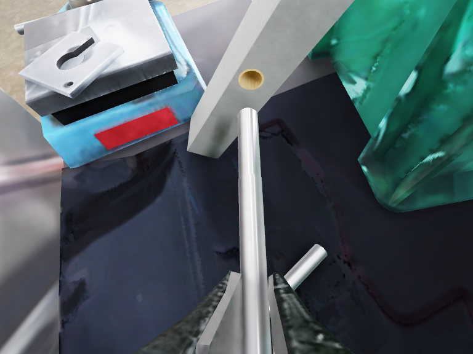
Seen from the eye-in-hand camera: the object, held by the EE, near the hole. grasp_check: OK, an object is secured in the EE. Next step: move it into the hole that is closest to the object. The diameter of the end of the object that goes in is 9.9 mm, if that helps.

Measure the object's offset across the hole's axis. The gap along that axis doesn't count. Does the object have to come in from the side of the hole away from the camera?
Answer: Yes
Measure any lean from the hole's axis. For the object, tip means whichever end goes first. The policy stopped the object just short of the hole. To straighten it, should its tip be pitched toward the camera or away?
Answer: Its tip should be pitched away from the camera.
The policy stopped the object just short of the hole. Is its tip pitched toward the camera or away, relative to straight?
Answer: Its tip is pitched toward the camera.
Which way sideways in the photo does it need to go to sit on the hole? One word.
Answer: right
